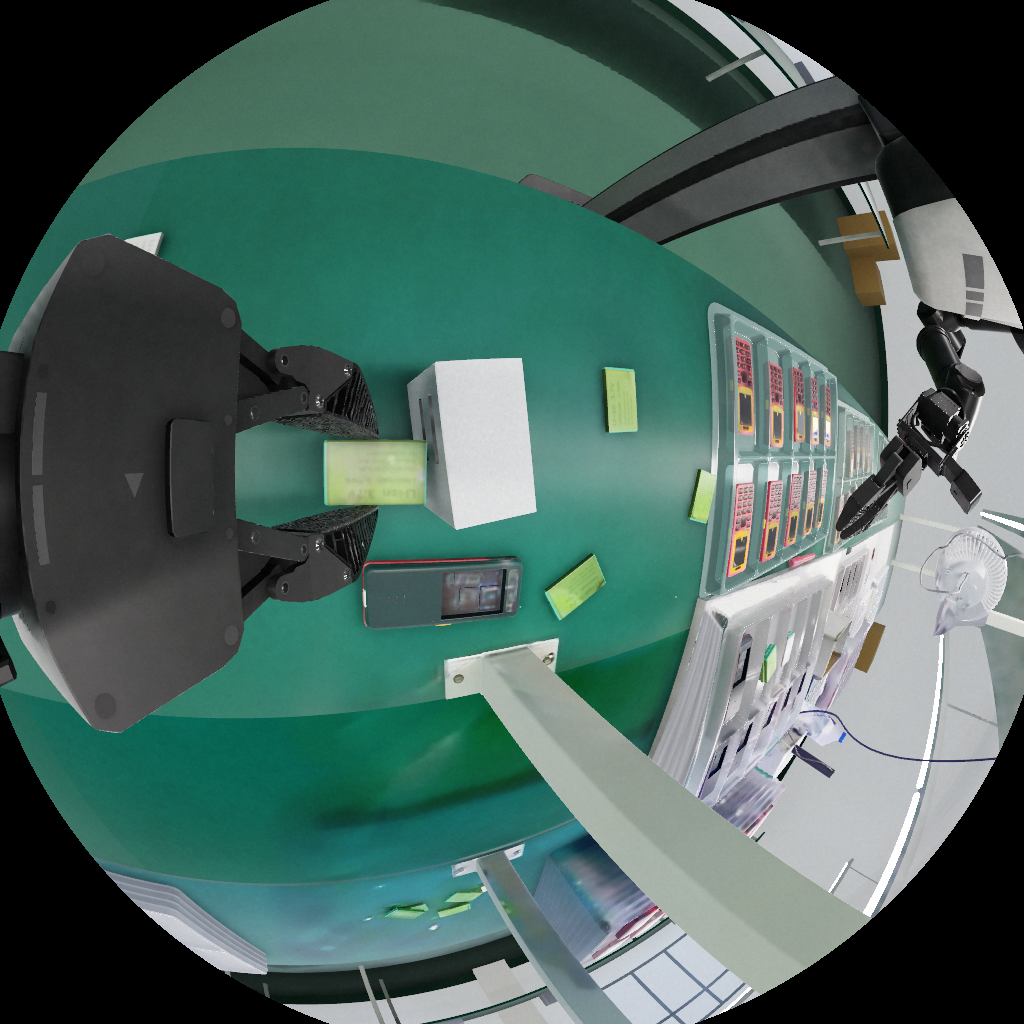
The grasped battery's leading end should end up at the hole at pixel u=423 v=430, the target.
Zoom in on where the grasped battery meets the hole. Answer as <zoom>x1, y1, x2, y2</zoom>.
<zoom>250, 380, 510, 640</zoom>
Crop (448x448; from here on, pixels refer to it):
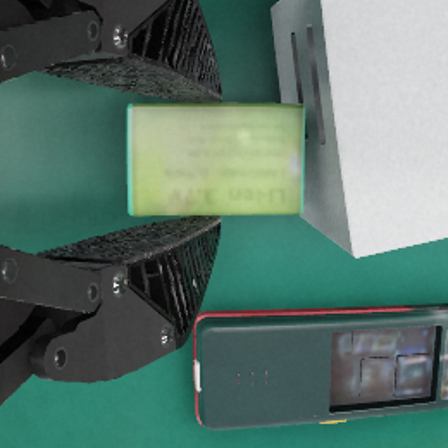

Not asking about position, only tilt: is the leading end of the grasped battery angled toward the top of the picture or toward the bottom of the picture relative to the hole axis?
Down

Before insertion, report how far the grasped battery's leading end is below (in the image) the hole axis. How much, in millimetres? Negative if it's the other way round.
23.6

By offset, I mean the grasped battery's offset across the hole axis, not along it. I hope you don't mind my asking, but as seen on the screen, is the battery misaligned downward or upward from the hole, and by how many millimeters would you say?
Downward, 23.6 mm

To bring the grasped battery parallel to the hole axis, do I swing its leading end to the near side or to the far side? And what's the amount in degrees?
Far side, 7 deg

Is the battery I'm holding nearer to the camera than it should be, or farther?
It's nearer than it should be.

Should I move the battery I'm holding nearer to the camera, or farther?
I should move it farther.

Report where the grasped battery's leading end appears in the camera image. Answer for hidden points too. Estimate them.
(303, 159)

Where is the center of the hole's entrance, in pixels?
(299, 86)

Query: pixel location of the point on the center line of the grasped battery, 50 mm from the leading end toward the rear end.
(146, 159)

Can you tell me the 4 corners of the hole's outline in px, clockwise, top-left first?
(290, 33), (295, 31), (308, 141), (303, 140)

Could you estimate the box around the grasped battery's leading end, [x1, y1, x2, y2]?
[302, 103, 306, 215]

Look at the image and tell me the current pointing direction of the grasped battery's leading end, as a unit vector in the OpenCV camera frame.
[0.95, -0.01, 0.32]

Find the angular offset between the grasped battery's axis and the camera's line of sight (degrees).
84 deg

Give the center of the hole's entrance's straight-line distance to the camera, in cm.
21.9 cm

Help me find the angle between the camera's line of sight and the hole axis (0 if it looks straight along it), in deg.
77 deg

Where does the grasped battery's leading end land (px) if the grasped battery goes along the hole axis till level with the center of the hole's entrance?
(317, 156)

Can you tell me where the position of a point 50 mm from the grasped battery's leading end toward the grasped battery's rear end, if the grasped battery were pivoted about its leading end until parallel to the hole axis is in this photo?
(147, 188)
